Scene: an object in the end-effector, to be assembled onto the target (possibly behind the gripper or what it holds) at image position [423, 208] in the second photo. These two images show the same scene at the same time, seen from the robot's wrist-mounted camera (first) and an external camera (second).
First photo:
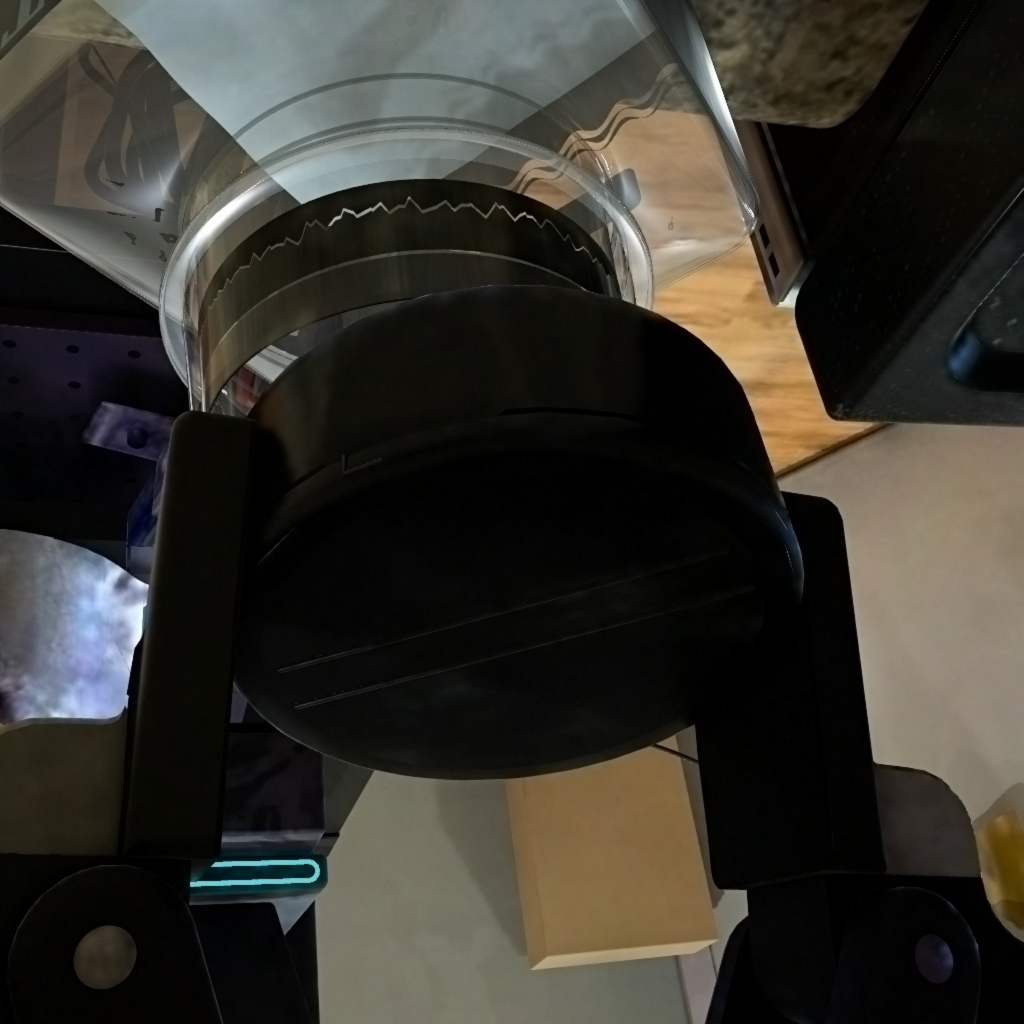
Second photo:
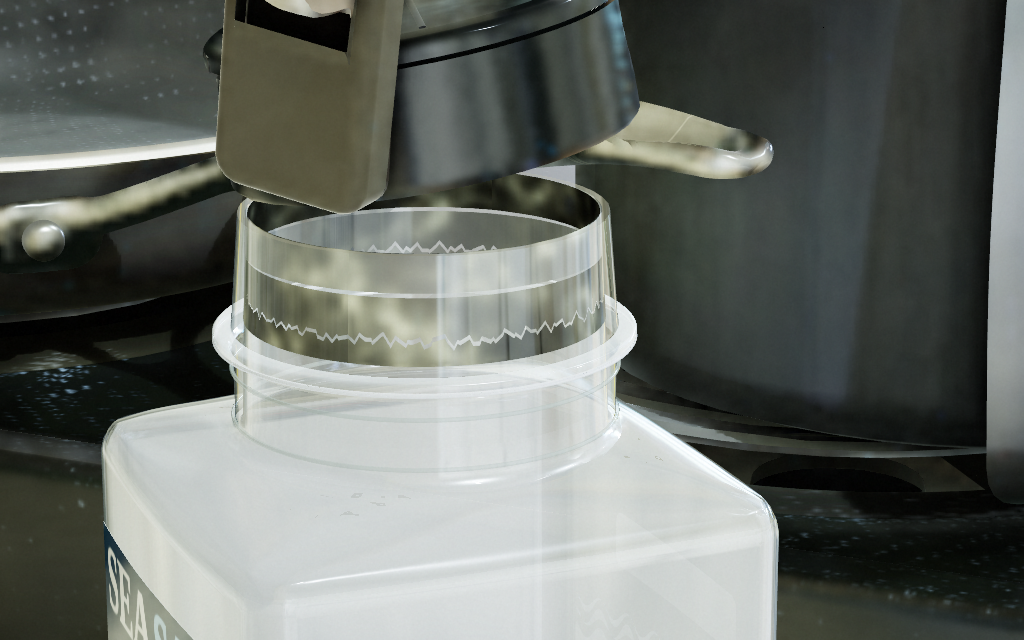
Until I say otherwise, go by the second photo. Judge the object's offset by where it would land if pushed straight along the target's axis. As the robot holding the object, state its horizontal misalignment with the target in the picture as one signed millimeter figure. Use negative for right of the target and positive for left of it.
-2 mm

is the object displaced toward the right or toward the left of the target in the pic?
toward the right

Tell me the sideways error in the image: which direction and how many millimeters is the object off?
Right, 2 mm

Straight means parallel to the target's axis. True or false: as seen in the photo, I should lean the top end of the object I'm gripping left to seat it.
False

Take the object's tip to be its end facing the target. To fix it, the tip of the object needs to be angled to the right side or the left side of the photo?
It needs to be angled to the left side.

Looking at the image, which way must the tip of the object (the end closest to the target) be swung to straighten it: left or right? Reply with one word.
left

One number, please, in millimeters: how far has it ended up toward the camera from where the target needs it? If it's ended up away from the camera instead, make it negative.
-7 mm

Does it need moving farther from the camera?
No.

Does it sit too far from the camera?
Yes.
